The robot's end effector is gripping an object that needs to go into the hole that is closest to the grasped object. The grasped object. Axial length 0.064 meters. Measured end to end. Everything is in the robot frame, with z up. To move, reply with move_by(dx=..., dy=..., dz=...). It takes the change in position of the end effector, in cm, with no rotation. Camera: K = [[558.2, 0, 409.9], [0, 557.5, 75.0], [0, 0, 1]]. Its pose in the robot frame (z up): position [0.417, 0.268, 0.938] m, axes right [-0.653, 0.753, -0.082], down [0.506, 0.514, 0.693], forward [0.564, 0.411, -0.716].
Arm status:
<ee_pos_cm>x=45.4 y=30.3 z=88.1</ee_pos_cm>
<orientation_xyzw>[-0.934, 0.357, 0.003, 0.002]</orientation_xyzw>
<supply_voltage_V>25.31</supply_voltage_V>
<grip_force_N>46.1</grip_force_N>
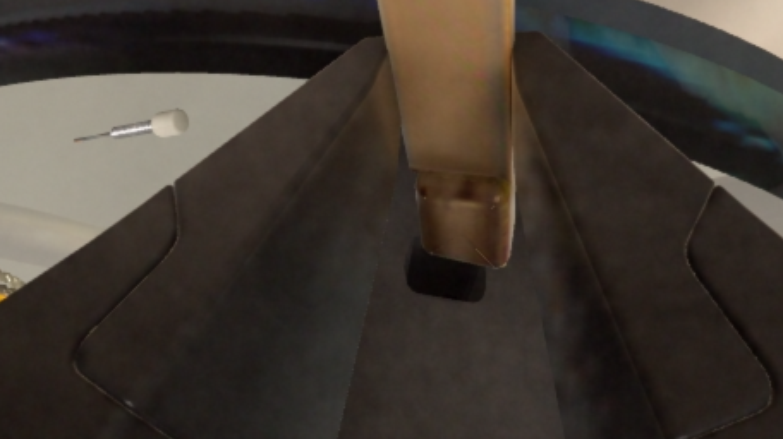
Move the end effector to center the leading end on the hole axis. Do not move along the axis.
move_by(dx=0.0, dy=0.0, dz=-1.0)
